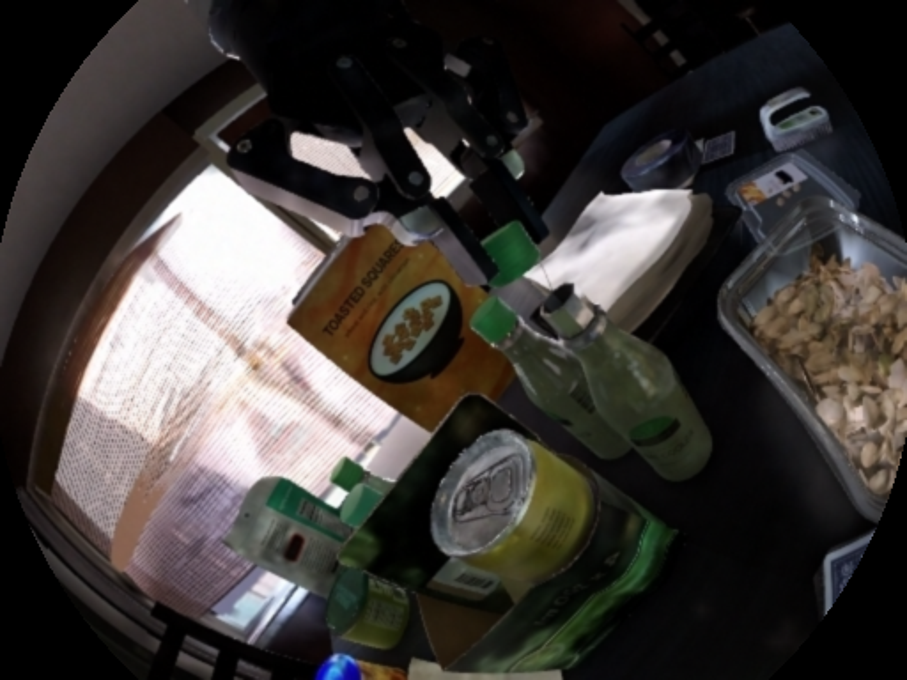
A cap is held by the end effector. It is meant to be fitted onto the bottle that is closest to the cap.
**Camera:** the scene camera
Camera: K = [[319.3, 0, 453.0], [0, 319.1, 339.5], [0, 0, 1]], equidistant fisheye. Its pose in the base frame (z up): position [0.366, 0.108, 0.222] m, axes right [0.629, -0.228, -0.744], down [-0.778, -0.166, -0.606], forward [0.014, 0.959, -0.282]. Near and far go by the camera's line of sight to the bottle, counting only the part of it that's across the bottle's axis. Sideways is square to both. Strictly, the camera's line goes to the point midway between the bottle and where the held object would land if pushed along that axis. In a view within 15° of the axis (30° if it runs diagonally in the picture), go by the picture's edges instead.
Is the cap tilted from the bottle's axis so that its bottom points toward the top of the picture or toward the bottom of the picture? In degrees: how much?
Down, 12 degrees
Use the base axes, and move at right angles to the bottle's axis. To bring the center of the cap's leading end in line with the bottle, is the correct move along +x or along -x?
+x
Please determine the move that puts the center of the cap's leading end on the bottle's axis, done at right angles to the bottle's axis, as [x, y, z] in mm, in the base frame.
[3.8, -2.0, 0.0]
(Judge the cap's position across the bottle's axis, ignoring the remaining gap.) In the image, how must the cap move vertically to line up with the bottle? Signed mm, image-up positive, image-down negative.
+4.2 mm
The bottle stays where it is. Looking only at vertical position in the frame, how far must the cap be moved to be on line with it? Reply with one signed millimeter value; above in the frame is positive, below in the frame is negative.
+4.2 mm
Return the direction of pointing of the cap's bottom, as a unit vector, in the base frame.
[-0.22, -0.01, -0.98]
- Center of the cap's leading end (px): (516, 272)
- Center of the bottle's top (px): (557, 298)
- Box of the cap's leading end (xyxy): [491, 255, 542, 289]
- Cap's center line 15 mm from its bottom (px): (496, 242)
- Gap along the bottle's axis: 21.4 mm
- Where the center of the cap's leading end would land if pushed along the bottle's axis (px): (549, 305)
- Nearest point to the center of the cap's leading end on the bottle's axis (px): (524, 265)
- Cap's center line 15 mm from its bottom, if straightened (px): (491, 247)
